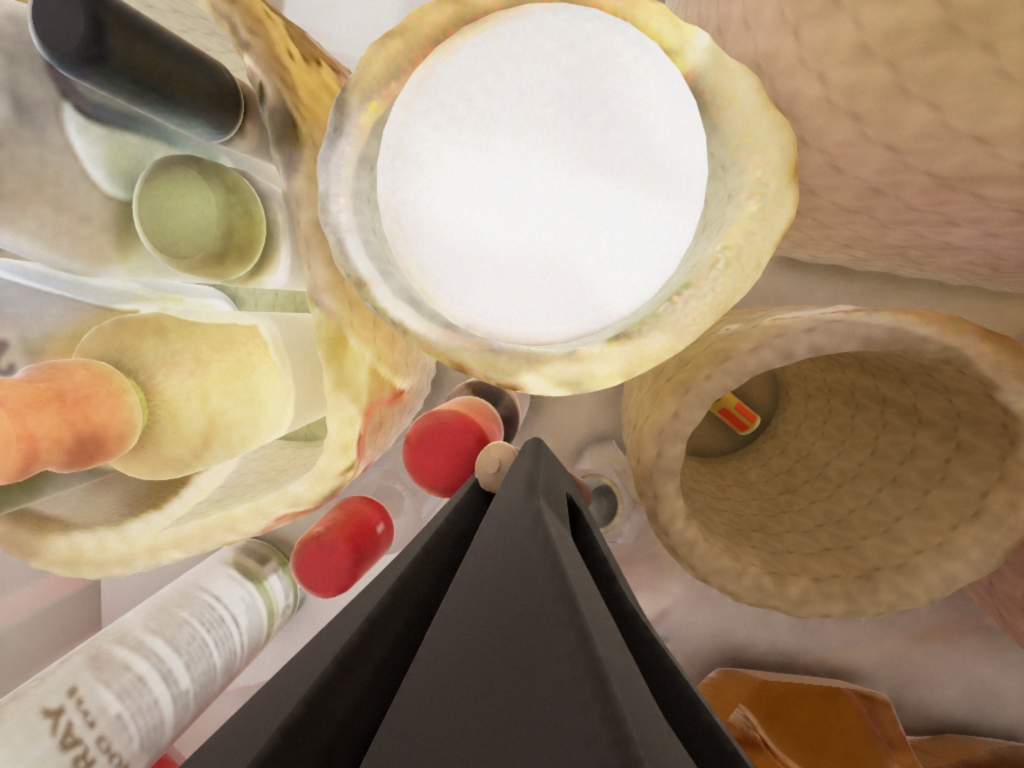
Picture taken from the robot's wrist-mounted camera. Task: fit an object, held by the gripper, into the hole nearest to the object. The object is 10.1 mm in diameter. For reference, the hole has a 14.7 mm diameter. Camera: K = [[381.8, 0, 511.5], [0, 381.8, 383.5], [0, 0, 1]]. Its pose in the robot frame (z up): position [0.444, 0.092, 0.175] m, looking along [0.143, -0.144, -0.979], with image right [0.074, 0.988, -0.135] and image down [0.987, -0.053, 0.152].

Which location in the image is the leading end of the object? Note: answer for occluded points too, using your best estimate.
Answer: [575, 495]
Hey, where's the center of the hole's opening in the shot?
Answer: [594, 503]
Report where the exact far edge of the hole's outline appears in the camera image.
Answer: [572, 497]
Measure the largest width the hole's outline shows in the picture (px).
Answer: 50
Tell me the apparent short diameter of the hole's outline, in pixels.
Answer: 46
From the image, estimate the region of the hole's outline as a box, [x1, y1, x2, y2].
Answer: [571, 479, 617, 529]
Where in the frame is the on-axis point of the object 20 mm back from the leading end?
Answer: [545, 484]
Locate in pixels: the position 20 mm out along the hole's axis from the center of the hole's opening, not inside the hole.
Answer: [569, 497]
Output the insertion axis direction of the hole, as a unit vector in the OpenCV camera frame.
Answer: [0.50, 0.33, 0.80]
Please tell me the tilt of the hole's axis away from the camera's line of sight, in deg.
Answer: 19
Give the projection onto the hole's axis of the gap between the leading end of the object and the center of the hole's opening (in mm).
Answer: 11.7
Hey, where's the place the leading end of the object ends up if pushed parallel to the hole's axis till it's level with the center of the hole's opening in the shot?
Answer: [589, 499]
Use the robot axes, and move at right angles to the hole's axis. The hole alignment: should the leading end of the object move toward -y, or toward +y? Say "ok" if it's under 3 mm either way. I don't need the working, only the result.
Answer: ok
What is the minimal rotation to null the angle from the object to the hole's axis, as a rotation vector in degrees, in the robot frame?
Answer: [-1, 2, 0]
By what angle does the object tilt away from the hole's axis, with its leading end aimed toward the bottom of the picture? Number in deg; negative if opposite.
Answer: +2
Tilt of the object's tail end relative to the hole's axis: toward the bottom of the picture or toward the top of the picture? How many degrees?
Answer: 2° up
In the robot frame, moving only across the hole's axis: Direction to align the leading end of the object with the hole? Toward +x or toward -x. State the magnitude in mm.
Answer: 0.9 mm +x
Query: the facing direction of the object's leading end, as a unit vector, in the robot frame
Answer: [0.51, 0.36, -0.78]
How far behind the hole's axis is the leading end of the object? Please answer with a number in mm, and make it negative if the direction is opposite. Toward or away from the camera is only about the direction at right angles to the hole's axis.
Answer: +1.6
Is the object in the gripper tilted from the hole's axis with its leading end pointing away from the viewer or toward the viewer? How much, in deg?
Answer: 1° toward
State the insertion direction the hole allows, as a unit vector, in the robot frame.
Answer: [0.48, 0.36, -0.80]
